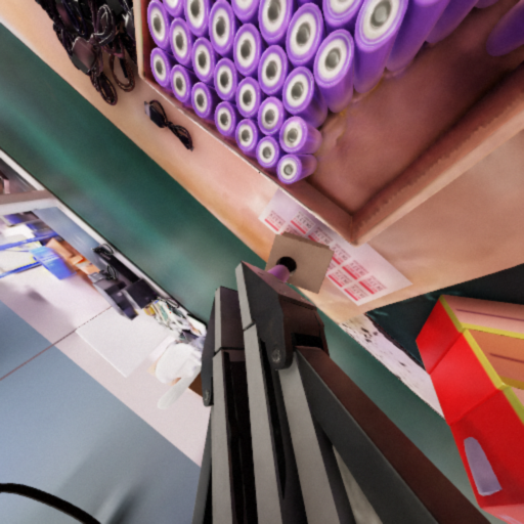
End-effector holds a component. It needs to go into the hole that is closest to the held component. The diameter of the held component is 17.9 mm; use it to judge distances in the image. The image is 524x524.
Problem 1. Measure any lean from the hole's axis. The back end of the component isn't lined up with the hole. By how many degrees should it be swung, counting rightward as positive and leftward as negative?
+9°
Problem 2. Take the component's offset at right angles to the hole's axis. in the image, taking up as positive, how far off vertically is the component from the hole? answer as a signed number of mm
-5.5 mm
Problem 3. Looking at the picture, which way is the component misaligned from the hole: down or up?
Down
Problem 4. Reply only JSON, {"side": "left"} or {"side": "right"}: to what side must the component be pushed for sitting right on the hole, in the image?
{"side": "right"}
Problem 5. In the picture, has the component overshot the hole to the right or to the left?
It has overshot to the left.
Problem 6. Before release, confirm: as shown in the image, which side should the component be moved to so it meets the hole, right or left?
Right
